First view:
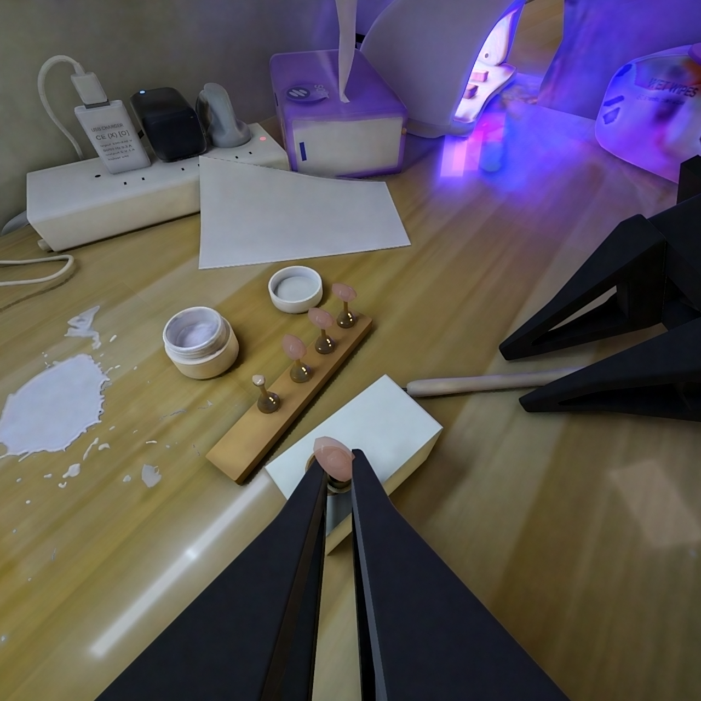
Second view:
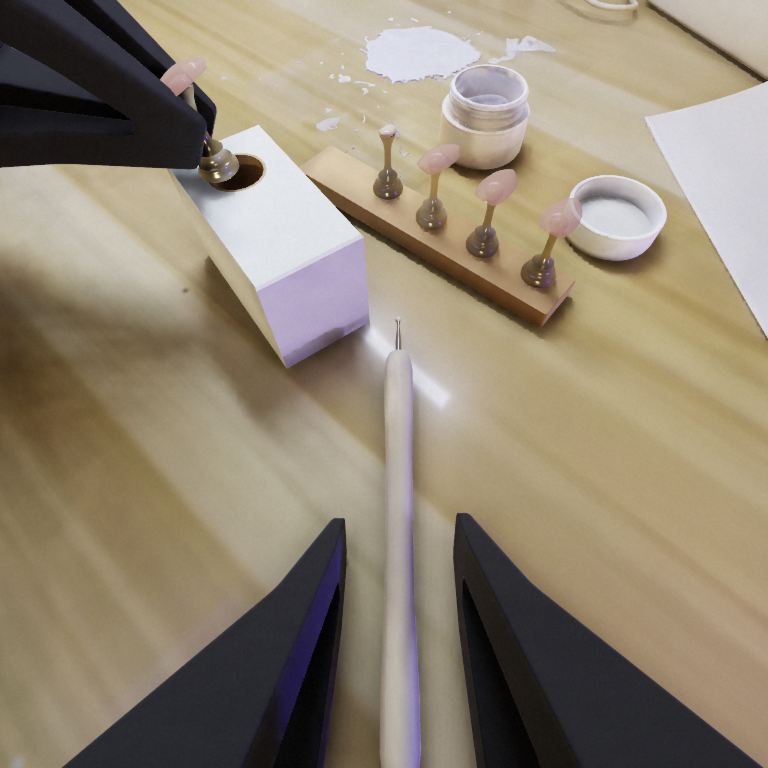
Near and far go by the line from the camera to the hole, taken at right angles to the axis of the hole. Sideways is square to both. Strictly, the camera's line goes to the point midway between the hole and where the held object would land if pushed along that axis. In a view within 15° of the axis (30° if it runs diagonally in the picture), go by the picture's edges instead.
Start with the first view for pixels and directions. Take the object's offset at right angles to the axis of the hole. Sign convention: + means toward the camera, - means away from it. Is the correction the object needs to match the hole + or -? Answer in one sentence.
The correction is -.
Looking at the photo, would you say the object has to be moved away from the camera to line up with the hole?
Yes
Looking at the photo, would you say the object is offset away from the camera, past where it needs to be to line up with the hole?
No
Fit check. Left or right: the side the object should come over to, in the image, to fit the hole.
Left
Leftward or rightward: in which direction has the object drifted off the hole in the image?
Rightward
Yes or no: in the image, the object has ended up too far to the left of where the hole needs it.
No
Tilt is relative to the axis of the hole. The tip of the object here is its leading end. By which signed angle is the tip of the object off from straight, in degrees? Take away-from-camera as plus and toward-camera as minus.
+5°
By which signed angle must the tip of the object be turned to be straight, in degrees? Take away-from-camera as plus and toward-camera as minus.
-5°
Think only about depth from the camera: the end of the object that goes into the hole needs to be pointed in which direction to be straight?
Toward the camera
